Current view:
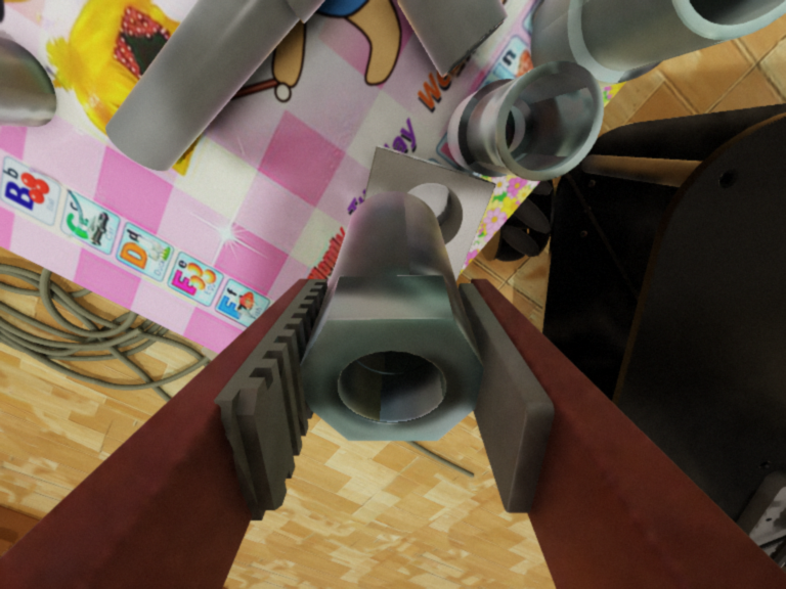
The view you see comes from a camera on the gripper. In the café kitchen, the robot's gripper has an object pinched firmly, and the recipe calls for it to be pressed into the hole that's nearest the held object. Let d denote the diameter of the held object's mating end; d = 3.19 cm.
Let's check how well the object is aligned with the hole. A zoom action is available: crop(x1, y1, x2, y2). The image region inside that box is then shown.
crop(260, 120, 620, 480)
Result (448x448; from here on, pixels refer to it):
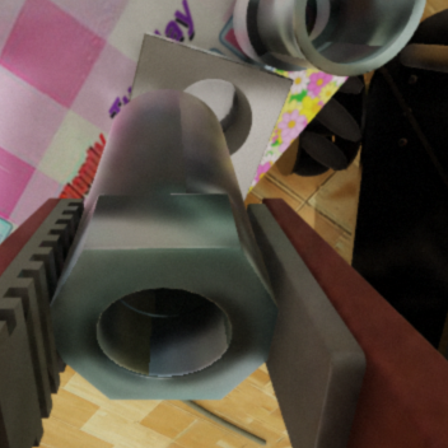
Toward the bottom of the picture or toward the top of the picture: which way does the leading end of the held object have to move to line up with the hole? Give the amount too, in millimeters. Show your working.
Leading end at (166, 147), hole at (210, 122)
Gap along the axis ≈ 59.3 mm
Pushed straight in, it lands at (167, 108)
Its miss has a component of 14.1 px toward the top of the picture
Scale that way ≈ 2.42 px/mm
Offset = 14.1 / 2.42 = 5.8 mm
So: 5.8 mm down
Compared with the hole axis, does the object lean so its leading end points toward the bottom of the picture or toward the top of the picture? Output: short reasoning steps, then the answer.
Leading end at (166, 147)
50 mm back along its center line: (164, 268)
If it were straight, that would be at (163, 232)
The difference has a component of 38.0 px toward the bottom of the picture
At about 5.17 px/mm, that's 38.0 / 5.17 = 7.4 mm
Its rear end leans asin(7.4 / 50) = 9° that way, so its leading end points toward the top of the picture
So: up
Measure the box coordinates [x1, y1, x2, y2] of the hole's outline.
[170, 79, 252, 161]
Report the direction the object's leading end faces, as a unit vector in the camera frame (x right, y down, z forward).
[0.01, -0.57, 0.82]
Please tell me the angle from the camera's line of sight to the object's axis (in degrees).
24
